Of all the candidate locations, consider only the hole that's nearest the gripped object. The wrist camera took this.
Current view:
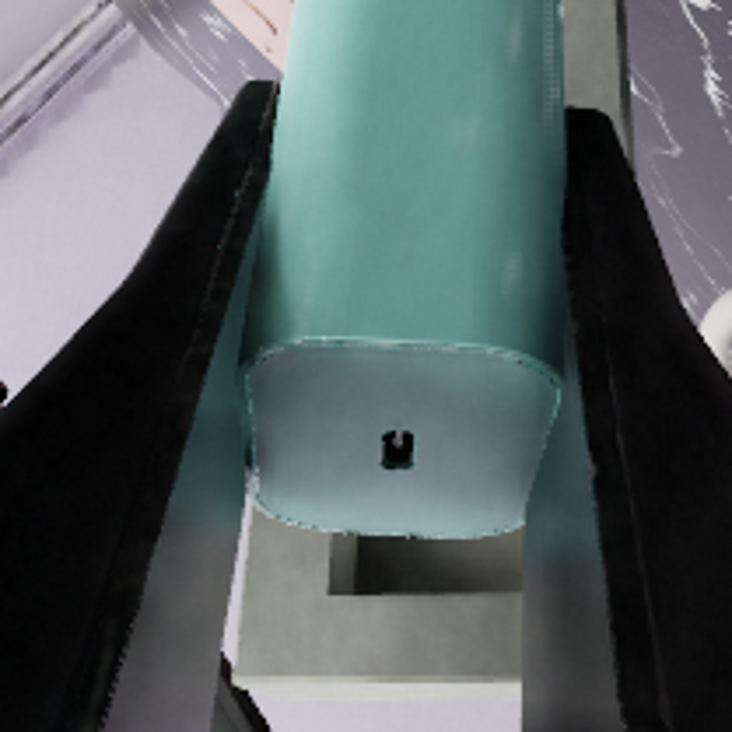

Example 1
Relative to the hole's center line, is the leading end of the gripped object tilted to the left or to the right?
left
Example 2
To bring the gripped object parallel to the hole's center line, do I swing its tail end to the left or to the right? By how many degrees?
left, 13.1°
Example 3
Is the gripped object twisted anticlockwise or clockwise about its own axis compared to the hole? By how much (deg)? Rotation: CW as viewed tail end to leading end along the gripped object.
clockwise, 0.7°
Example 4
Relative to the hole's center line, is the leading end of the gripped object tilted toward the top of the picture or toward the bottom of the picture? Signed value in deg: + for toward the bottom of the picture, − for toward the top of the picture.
+8.5
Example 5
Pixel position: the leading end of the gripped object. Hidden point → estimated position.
[405, 327]
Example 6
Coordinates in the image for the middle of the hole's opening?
[450, 397]
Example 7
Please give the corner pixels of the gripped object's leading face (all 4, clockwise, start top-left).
[335, 152], [497, 162], [490, 541], [290, 530]
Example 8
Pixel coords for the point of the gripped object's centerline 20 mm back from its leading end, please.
[412, 236]
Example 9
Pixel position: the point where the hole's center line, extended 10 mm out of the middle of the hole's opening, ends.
[435, 375]
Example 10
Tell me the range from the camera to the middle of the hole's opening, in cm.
19.3 cm
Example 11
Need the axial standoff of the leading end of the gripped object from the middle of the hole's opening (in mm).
29 mm
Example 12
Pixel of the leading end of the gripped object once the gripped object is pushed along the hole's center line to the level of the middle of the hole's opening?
[450, 396]
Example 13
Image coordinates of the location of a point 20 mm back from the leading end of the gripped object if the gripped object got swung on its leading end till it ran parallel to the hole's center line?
[365, 266]
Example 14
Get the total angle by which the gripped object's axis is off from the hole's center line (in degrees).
15.6°
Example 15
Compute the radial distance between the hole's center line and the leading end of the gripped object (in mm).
0 mm
